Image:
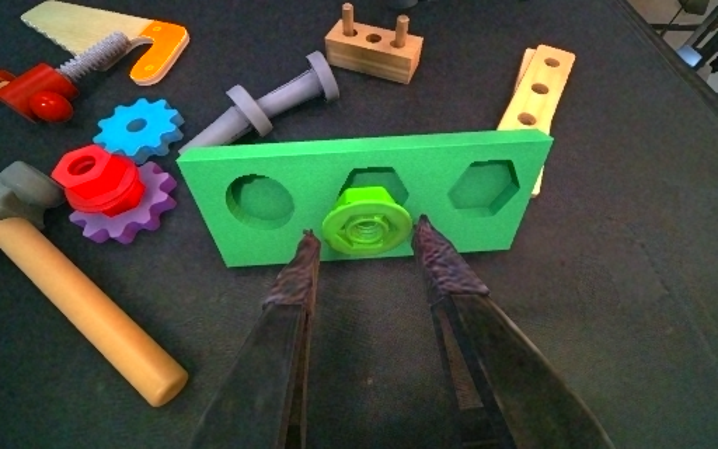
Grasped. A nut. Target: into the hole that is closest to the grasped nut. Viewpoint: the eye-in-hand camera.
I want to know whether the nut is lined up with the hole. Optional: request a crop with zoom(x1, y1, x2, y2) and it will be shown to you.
zoom(270, 100, 450, 280)
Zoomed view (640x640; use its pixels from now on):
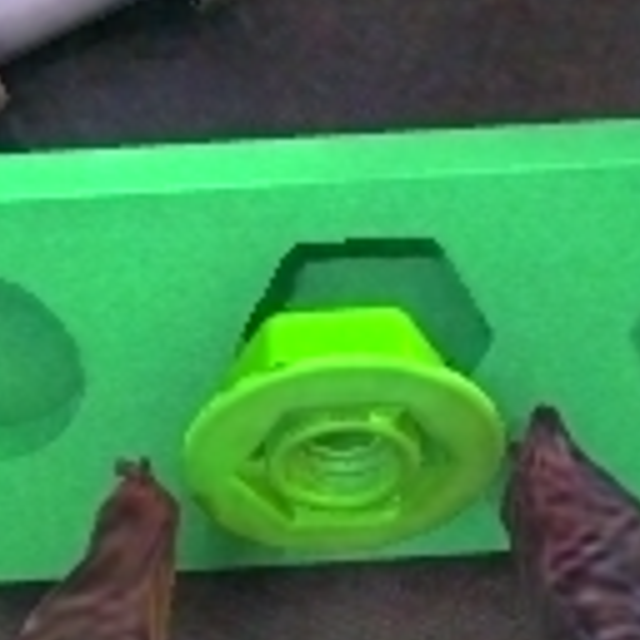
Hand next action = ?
Tilt the nut's rear end 14° closer to the camera, pivoting on its leading end. Move the nut 4.0 mm right. Then push it straight in.
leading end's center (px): (334, 384)
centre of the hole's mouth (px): (364, 346)
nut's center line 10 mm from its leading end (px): (342, 452)
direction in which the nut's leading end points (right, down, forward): [-0.07, -0.78, 0.62]
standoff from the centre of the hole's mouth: 7.6 mm
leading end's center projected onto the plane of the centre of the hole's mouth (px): (330, 349)
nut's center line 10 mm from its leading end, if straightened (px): (340, 436)
